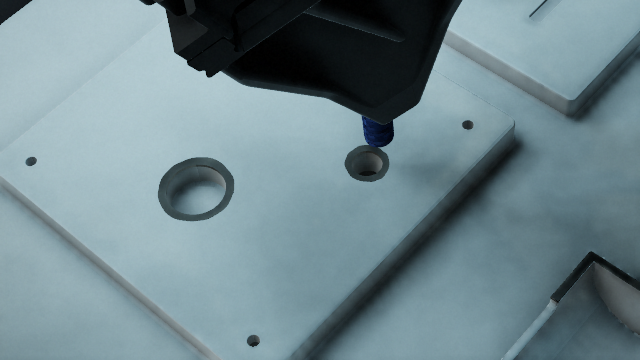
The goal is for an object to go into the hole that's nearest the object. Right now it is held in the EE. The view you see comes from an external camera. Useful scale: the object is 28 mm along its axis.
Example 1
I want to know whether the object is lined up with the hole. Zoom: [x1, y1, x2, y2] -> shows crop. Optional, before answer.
[330, 110, 430, 210]
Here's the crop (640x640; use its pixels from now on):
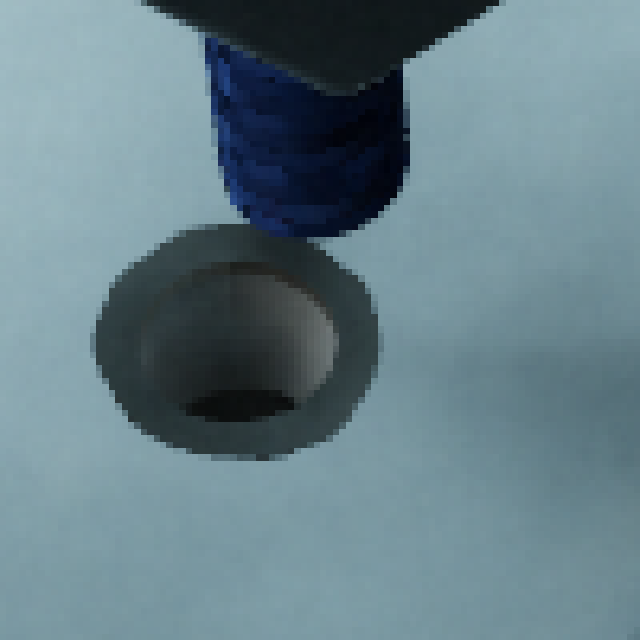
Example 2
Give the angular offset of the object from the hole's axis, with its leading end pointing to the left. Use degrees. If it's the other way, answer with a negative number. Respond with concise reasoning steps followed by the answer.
Leading end at x=314, y=162
10 mm back along its center line: x=298, y=25
If it were straight, that would be at x=308, y=19
The difference has a component of 10.5 px to the left
At about 23.87 px/mm, that's 10.5 / 23.87 = 0.4 mm
Its tail end leans asin(0.4 / 10) = 2° that way, so its leading end points to the right
=> -2
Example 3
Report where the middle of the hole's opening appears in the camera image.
x=237, y=341
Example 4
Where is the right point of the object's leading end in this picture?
x=412, y=155
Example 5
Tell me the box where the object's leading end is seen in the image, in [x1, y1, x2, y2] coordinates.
[218, 84, 410, 241]
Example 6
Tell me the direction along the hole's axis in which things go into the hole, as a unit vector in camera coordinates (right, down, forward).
[0.07, 0.57, 0.82]
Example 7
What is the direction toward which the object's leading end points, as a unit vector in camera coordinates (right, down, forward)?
[0.11, 0.54, 0.83]
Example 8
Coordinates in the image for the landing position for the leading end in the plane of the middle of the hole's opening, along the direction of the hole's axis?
x=321, y=329
